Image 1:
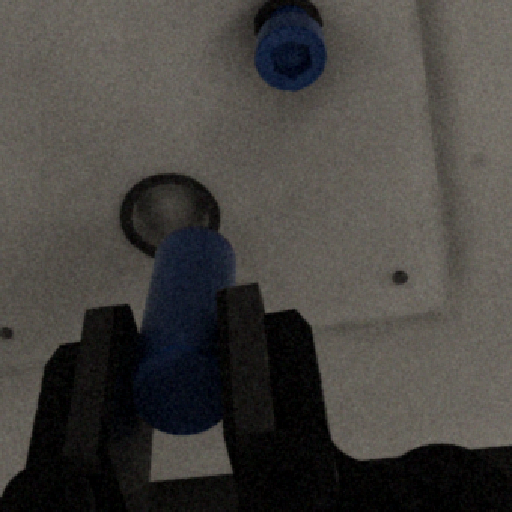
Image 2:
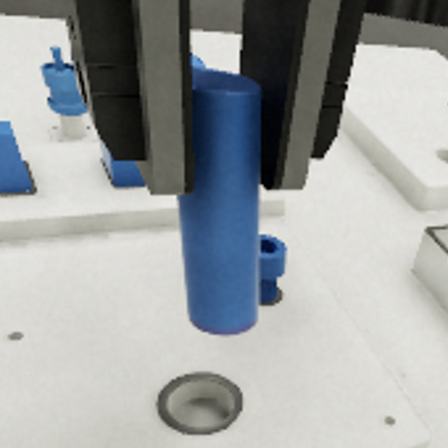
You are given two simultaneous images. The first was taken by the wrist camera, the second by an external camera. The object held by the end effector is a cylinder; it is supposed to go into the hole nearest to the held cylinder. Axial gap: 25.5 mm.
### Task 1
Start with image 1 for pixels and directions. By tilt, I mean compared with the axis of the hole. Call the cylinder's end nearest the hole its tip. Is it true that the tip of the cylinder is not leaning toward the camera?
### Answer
Yes

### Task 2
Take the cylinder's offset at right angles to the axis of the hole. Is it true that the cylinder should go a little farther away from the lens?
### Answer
Yes

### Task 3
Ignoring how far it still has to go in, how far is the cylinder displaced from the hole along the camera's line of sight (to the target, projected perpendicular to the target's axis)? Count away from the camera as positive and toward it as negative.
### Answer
-5.0 mm
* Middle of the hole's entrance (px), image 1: (170, 218)
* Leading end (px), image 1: (195, 262)
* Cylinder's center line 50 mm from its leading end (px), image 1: (184, 390)
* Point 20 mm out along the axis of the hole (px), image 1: (163, 266)
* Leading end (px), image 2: (223, 317)
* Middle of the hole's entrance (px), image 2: (201, 402)
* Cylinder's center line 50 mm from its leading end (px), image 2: (217, 81)
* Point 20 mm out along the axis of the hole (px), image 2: (197, 348)
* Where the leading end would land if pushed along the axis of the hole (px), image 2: (225, 387)
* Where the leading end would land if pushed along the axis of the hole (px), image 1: (200, 201)

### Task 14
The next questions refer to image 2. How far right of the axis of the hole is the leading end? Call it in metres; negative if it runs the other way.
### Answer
+0.0063

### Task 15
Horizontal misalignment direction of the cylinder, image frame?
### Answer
right
